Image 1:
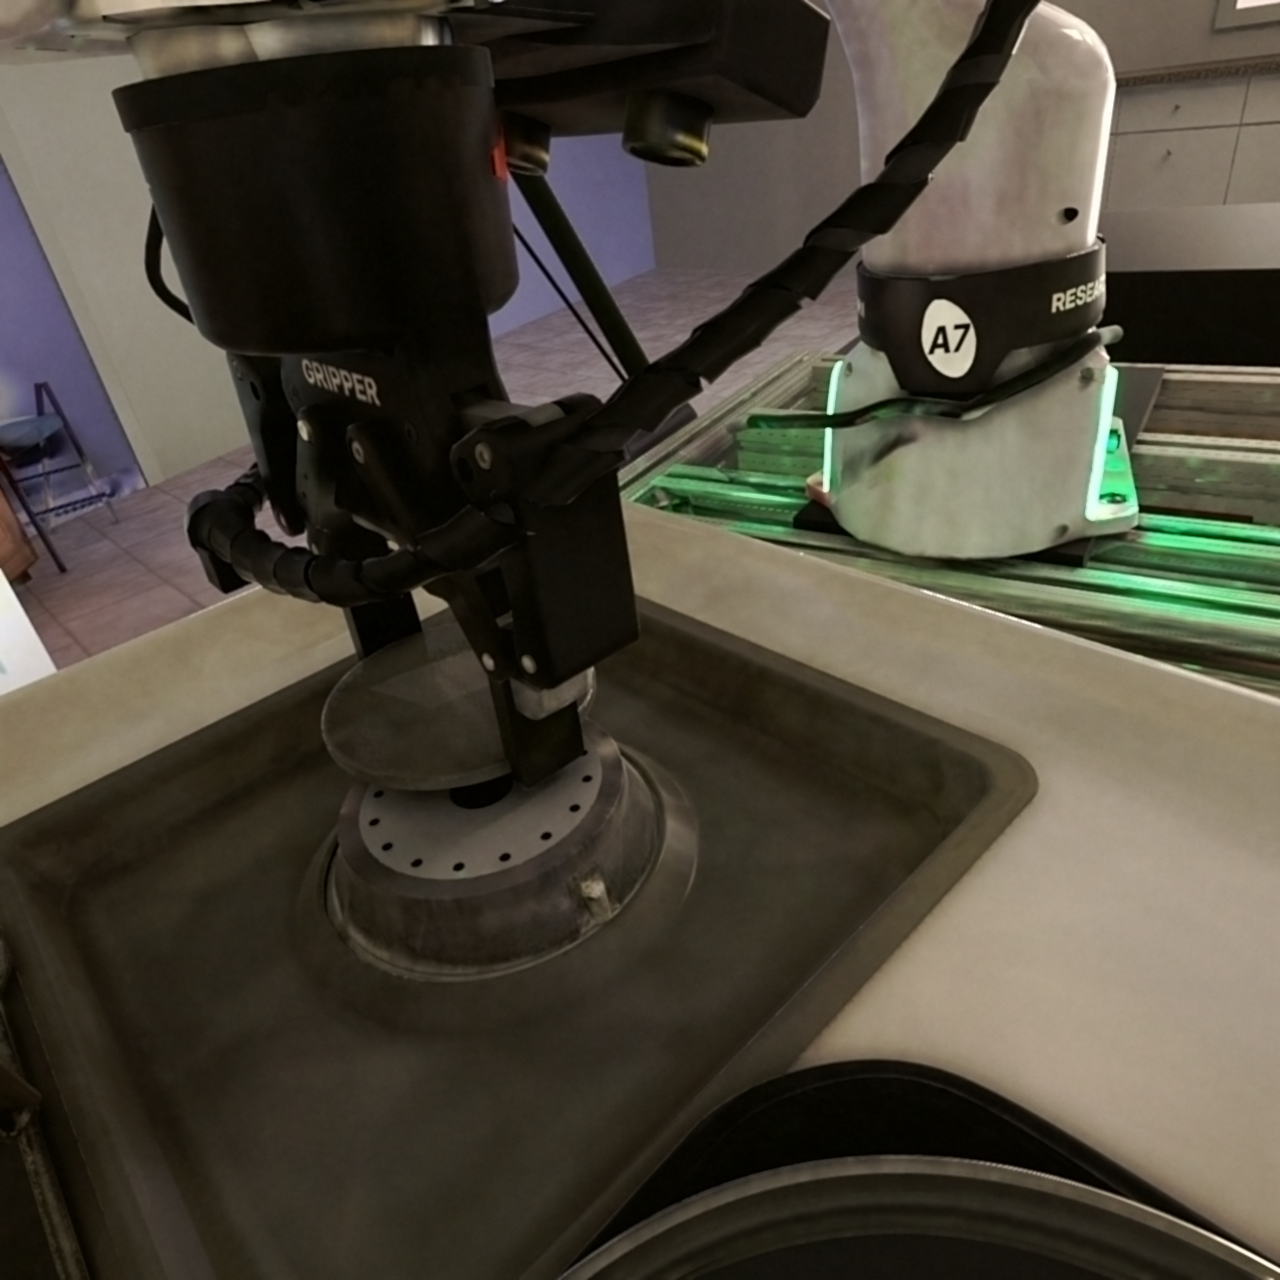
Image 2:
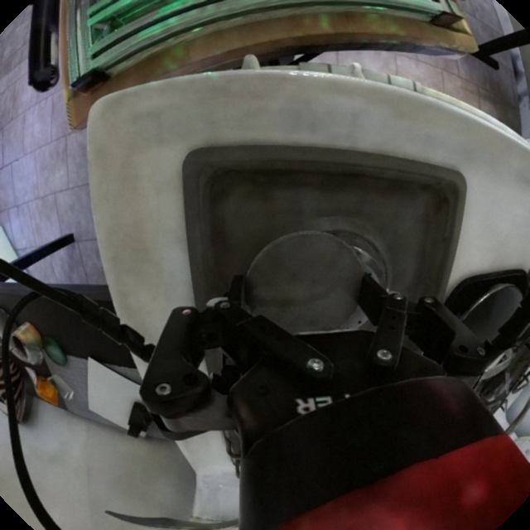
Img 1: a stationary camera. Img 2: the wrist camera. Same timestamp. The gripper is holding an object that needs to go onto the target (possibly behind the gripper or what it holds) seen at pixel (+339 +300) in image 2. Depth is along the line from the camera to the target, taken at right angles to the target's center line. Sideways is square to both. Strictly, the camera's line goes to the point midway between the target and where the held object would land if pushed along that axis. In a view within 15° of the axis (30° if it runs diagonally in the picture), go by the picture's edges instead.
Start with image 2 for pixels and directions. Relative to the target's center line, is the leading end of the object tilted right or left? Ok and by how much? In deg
left, 2°

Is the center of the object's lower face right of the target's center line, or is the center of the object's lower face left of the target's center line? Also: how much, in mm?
left, 19 mm

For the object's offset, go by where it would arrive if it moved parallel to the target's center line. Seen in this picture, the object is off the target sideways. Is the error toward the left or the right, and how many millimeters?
Toward the left, 19 mm

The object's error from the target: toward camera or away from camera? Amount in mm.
Toward camera, 26 mm.

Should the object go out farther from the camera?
Yes
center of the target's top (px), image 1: (481, 786)
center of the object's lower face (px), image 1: (462, 700)
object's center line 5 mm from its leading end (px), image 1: (459, 686)
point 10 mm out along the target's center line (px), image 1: (473, 759)
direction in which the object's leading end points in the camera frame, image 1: [0.09, 0.84, 0.53]
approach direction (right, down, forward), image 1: [0.13, 0.84, 0.52]
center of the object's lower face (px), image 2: (306, 290)
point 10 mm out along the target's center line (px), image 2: (343, 308)
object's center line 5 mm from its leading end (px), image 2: (307, 293)
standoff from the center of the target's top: 9 mm
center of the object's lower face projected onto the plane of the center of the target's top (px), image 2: (304, 284)
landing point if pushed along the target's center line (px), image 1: (469, 723)

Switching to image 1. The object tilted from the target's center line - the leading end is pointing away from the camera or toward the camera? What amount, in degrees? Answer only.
away, 1°

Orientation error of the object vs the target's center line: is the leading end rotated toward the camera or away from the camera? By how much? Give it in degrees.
away, 1°
